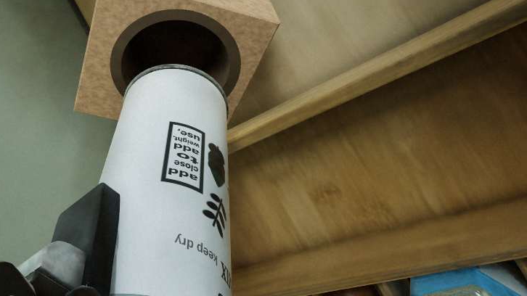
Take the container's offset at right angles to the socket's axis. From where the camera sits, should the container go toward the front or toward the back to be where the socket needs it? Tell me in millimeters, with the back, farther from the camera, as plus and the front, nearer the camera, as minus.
-7 mm

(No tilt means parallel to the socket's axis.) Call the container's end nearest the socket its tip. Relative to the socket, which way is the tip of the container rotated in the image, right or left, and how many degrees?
Right, 5 degrees
